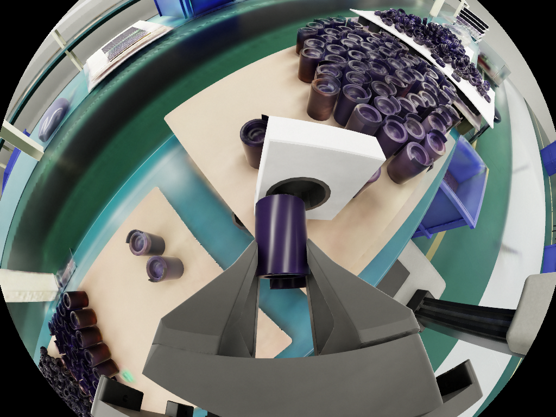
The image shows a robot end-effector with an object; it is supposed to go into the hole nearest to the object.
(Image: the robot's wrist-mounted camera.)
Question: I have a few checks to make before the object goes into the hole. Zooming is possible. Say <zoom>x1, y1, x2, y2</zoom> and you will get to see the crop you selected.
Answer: <zoom>190, 140, 360, 310</zoom>
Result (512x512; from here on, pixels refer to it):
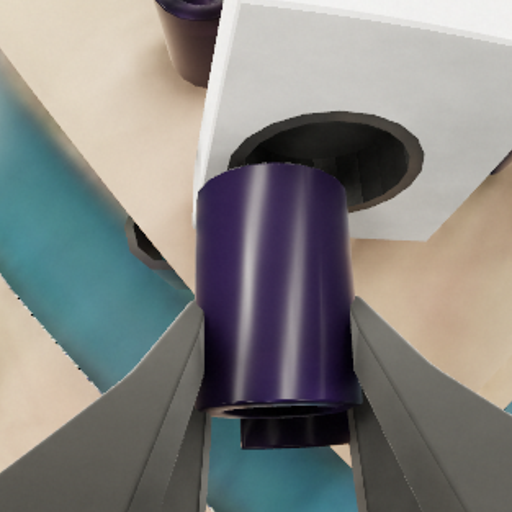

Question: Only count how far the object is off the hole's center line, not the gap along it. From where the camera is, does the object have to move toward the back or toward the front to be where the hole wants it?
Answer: front

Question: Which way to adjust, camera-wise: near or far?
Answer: Near.

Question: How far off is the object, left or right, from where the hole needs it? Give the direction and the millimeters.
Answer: 12 mm left

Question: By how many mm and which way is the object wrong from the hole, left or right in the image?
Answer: 12 mm left

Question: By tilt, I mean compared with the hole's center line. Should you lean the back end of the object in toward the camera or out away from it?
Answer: toward

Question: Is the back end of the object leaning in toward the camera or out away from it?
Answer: away
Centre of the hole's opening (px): (326, 171)
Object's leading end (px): (271, 197)
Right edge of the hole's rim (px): (409, 165)
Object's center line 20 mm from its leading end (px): (274, 291)
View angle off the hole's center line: 59 degrees
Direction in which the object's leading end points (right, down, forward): [-0.03, -0.91, 0.42]

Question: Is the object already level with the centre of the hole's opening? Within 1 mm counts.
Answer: No
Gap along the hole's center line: 0.004 m
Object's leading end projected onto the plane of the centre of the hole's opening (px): (270, 180)
